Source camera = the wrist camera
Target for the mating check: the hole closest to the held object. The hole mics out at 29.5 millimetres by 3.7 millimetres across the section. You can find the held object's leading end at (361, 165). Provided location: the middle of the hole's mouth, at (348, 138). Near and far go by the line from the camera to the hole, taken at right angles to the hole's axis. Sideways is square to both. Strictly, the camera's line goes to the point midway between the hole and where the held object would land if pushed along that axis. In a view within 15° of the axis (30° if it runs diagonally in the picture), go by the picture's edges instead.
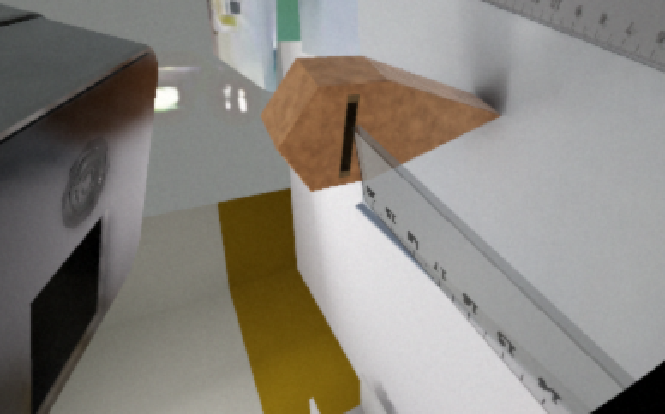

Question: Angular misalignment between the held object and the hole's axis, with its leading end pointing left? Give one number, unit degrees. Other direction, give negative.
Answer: 6
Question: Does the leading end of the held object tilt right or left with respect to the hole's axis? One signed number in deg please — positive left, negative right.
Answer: 6
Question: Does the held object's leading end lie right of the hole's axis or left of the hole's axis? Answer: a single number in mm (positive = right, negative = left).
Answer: -1.7
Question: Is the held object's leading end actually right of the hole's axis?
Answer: no
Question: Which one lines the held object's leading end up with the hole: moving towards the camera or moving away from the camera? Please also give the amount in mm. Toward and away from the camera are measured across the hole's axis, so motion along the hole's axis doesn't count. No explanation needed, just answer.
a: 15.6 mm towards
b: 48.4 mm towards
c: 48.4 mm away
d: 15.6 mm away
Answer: d
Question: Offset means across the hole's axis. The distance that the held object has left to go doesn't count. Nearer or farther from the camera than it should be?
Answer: nearer
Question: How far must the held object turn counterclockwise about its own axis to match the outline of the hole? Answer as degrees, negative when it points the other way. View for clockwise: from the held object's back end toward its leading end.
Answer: -14
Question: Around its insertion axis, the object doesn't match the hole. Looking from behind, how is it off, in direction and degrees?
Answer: Counter-clockwise by 14°
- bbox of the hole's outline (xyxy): [340, 101, 358, 172]
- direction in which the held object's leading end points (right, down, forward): [-0.58, -0.48, 0.66]
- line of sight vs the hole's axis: 41 deg
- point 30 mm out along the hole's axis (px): (387, 191)
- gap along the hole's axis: 30.0 mm
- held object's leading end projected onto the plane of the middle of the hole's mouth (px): (323, 112)
